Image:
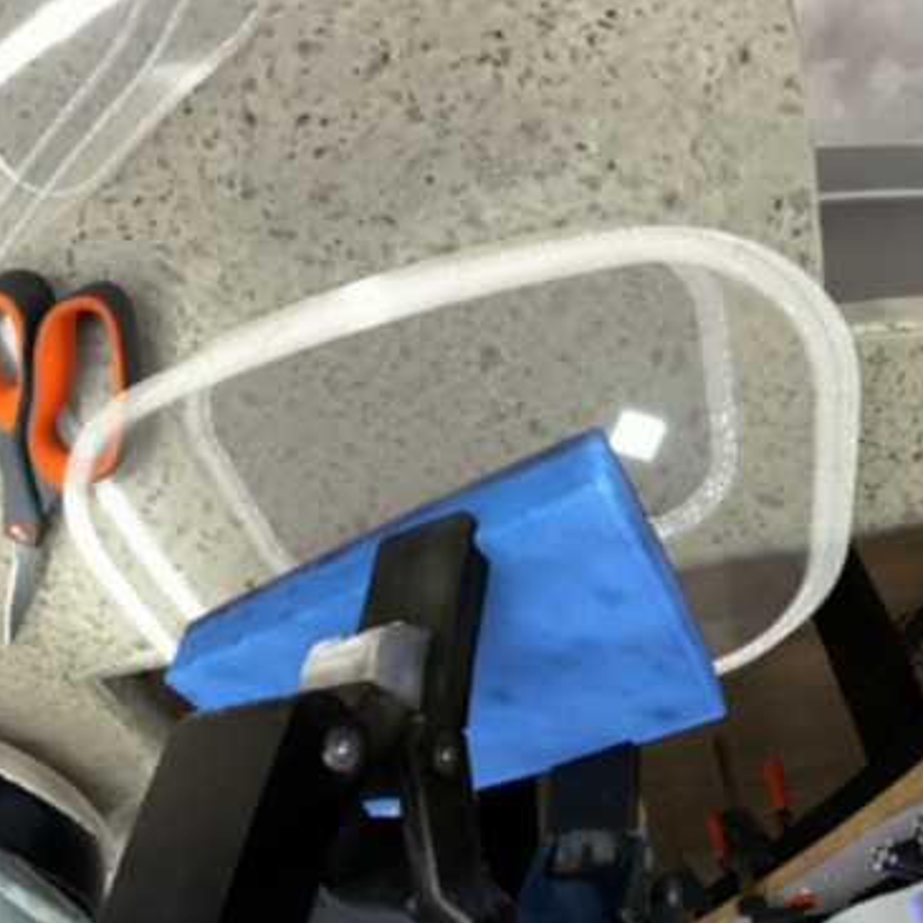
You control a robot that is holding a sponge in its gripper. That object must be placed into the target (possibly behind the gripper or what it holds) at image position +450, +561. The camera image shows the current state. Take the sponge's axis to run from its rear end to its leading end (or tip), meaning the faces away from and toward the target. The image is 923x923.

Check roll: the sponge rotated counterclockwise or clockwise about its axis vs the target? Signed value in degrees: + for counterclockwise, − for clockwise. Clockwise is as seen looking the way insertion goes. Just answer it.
+13.6

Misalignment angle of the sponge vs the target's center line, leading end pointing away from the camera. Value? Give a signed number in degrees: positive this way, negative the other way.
-0.5

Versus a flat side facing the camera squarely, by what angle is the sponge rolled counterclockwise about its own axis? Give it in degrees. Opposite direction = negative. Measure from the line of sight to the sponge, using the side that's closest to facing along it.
+35.4

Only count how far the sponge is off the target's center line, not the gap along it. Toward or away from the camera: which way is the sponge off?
Away from the camera
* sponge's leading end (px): (445, 637)
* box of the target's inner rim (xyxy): [90, 263, 820, 732]
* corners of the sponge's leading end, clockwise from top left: (185, 620), (600, 420), (711, 650), (358, 762)
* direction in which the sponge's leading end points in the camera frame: [0.00, -0.71, 0.70]
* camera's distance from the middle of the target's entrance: 15.6 cm

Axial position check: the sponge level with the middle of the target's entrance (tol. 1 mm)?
no
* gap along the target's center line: 11.7 mm
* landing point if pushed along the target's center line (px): (448, 602)
